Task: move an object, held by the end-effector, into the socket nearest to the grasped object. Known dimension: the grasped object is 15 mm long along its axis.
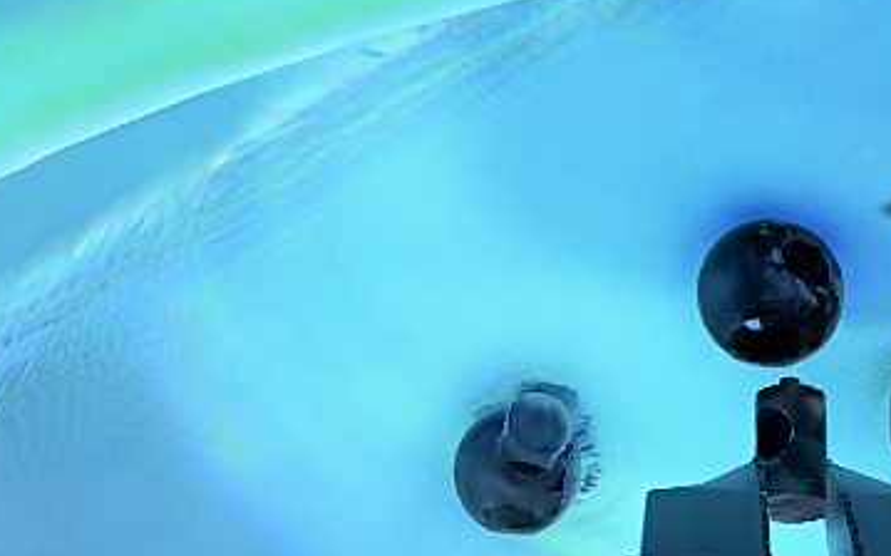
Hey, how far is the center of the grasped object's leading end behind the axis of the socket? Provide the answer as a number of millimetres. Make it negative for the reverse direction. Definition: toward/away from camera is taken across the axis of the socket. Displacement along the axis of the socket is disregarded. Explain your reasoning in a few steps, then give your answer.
Leading end at (789, 380), socket at (768, 340)
Gap along the axis ≈ 7.5 mm
Pushed straight in, it lands at (790, 326)
Its miss has a component of 15.3 px toward the viewer
Scale that way ≈ 4.79 px/mm
Offset = 15.3 / 4.79 = 3.2 mm
=> -3.2
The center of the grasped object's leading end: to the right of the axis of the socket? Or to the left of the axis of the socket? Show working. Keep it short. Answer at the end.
Leading end at (789, 380), socket at (768, 340)
Gap along the axis ≈ 7.5 mm
Pushed straight in, it lands at (790, 326)
Its miss has a component of 21.9 px to the right
Scale that way ≈ 8.39 px/mm
Offset = 21.9 / 8.39 = 2.6 mm
=> right
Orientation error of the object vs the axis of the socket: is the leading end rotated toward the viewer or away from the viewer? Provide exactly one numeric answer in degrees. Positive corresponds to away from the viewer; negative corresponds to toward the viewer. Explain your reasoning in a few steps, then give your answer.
Leading end at (789, 380)
10 mm back along its center line: (791, 463)
If it were straight, that would be at (788, 456)
The difference has a component of 7.5 px away from the viewer
At about 4.67 px/mm, that's 7.5 / 4.67 = 1.6 mm
Its back end leans asin(1.6 / 10) = 9° that way, so its leading end points toward the viewer
=> -9
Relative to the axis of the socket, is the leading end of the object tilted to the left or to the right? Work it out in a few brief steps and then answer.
Leading end at (789, 380)
10 mm back along its center line: (791, 463)
If it were straight, that would be at (788, 456)
The difference has a component of 3.1 px to the right
At about 8.88 px/mm, that's 3.1 / 8.88 = 0.3 mm
Its back end leans asin(0.3 / 10) = 2° that way, so its leading end points to the left
=> left
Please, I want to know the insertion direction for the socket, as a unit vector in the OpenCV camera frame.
[0.07, -0.71, 0.70]
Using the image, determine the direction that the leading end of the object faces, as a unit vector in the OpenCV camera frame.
[0.03, -0.81, 0.58]
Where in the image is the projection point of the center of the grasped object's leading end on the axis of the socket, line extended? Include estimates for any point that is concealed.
(767, 394)
